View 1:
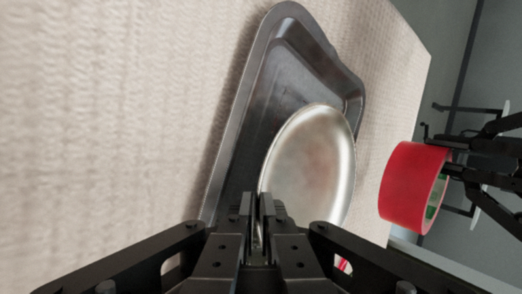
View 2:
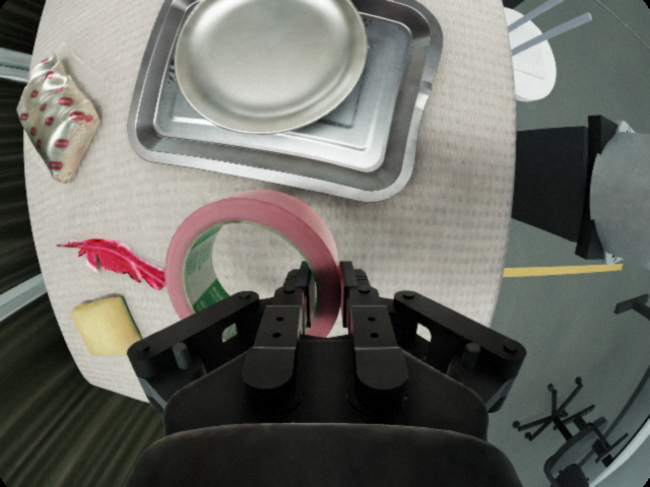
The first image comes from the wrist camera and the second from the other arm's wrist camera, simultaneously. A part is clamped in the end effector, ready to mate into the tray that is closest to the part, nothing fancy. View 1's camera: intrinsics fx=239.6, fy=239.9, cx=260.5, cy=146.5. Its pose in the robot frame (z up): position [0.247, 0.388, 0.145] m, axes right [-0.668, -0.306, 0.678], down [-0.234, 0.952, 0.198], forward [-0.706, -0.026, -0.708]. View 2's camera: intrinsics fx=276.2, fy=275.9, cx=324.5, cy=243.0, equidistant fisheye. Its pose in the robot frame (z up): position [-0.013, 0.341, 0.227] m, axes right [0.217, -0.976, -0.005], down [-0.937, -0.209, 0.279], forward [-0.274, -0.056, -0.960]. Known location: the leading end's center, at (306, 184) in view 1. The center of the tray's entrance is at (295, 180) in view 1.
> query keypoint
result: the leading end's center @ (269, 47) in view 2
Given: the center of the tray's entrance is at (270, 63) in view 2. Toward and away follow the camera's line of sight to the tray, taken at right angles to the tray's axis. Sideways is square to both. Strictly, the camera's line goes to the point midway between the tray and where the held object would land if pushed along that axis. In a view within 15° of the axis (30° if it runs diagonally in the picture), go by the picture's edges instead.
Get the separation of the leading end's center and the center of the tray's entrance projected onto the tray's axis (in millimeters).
16.6
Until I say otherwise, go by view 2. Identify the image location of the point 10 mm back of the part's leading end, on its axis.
(267, 42)
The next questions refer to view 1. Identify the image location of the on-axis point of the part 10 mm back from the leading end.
(315, 186)
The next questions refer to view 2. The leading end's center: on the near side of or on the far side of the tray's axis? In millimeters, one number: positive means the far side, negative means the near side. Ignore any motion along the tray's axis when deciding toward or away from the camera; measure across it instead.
5.8
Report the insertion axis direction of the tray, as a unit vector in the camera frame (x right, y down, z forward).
[0.00, -0.28, 0.96]
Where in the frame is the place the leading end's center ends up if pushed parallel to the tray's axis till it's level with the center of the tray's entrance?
(273, 55)
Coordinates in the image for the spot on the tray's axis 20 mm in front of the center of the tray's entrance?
(265, 54)
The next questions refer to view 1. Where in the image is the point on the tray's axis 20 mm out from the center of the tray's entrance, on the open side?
(313, 186)
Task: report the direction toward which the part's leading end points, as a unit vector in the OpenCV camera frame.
[-0.69, -0.11, 0.72]
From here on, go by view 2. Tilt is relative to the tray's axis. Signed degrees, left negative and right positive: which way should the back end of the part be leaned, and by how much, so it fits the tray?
-5°
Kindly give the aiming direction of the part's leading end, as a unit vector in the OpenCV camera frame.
[-0.08, -0.28, 0.96]
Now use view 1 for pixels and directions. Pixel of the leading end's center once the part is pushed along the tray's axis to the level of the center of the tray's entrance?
(291, 178)
